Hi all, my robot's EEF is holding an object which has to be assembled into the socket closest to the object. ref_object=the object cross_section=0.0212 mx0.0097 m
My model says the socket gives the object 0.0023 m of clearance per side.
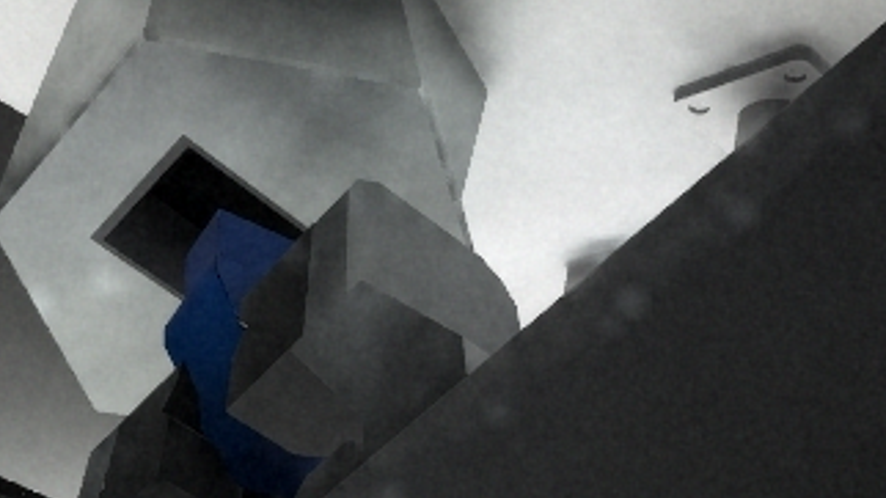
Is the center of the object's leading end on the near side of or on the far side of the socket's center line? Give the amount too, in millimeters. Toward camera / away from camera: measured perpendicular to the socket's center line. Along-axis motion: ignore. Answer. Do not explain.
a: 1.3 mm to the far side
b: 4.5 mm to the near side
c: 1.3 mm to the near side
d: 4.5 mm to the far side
b

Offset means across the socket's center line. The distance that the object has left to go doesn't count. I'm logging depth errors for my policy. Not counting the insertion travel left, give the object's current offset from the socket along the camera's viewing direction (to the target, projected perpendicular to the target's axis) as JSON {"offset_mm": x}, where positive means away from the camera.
{"offset_mm": -4.5}

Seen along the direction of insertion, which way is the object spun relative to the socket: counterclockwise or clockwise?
It's spun counterclockwise.

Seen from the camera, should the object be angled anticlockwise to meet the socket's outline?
No

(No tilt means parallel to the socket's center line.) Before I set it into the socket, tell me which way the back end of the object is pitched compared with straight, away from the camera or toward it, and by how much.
Away from the camera by 7°

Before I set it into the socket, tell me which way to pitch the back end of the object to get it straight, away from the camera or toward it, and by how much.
Toward the camera by 7°

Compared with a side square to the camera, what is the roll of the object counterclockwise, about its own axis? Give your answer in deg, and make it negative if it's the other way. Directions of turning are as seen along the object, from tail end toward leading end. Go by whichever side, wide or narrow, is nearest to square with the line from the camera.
-35
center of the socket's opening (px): (242,264)
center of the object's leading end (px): (285,268)
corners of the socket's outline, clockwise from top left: (188,145), (379,287), (290,368), (102,240)
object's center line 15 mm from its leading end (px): (295,377)
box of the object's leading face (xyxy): [185, 208, 382, 324]
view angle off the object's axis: 40 degrees

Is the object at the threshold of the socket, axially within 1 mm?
no
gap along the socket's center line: 7.6 mm
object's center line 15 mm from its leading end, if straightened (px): (286,362)
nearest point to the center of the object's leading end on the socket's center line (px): (241,305)
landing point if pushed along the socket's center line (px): (284,228)
